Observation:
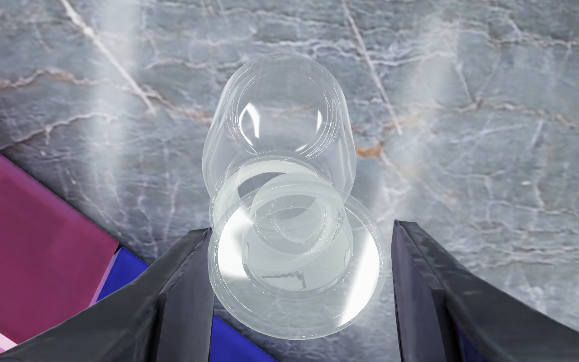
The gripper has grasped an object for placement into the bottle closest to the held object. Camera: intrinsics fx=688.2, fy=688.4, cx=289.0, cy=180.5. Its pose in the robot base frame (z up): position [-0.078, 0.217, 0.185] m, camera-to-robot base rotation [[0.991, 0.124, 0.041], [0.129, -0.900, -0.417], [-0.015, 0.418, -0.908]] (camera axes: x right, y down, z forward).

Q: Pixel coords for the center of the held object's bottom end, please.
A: (297, 214)
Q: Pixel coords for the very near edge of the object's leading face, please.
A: (299, 171)
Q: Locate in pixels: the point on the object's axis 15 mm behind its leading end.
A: (297, 246)
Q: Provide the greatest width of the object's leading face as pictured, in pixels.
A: 94
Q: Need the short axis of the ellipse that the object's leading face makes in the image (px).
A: 83
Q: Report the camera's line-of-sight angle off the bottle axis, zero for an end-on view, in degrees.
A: 27.8
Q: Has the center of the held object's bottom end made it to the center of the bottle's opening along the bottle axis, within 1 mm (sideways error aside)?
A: no
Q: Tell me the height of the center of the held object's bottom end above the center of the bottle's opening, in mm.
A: 8.3
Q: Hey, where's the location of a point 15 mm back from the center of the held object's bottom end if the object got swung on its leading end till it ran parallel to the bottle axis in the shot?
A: (297, 246)
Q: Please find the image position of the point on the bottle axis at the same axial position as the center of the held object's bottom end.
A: (274, 233)
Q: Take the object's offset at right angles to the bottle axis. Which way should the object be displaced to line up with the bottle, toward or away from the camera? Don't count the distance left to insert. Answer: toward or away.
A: away
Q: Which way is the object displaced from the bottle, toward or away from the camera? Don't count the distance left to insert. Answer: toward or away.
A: toward
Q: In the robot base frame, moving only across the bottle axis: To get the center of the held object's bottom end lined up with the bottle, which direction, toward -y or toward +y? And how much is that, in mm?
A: 5.8 mm -y
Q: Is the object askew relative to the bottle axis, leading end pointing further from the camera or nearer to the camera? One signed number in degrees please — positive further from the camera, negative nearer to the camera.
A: -0.4
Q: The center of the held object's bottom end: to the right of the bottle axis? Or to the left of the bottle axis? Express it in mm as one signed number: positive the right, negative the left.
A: 5.3
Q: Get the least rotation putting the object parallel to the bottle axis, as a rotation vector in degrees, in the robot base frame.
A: [0, 0, 0]
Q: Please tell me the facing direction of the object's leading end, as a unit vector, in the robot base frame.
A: [-0.01, 0.01, -1.00]
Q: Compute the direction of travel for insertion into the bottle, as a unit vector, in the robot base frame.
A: [0.00, 0.00, -1.00]
